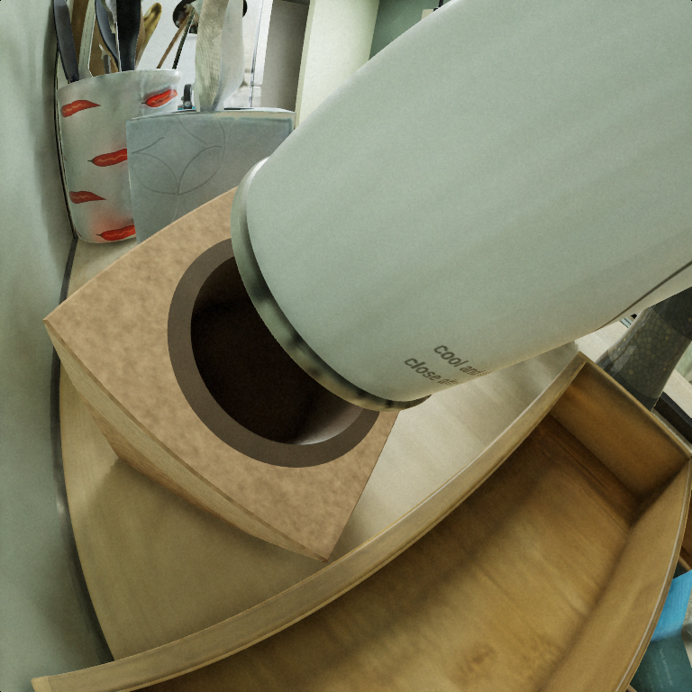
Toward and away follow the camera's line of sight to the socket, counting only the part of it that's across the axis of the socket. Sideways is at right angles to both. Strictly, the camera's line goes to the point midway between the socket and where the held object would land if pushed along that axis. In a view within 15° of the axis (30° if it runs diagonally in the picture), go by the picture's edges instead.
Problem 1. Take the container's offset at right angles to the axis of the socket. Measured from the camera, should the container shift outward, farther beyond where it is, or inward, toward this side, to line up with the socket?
Outward

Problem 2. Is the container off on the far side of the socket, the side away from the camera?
No

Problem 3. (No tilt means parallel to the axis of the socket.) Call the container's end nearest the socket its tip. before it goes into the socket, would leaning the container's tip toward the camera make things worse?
yes

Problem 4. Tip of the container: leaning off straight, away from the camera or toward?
Toward
